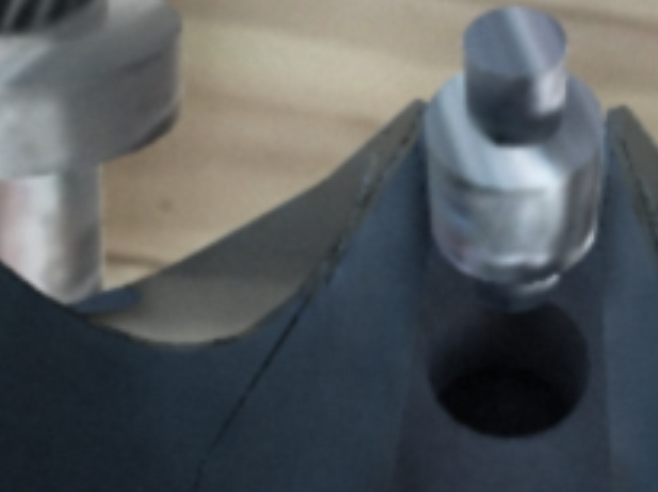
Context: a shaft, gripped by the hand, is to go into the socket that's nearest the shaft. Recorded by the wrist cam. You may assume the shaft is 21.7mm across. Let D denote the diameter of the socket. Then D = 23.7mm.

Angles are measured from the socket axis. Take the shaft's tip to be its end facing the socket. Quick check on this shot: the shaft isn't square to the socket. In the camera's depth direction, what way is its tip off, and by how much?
Toward the camera, 2°
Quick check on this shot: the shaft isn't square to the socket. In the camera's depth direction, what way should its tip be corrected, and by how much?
Away from the camera, 2°
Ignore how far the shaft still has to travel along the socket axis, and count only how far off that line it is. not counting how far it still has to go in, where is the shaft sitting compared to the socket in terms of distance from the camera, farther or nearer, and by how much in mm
farther, 4.7 mm
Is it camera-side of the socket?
No.
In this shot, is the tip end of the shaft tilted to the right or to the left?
It's tilted to the right.
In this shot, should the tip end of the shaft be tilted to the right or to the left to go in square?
It should be tilted to the left.
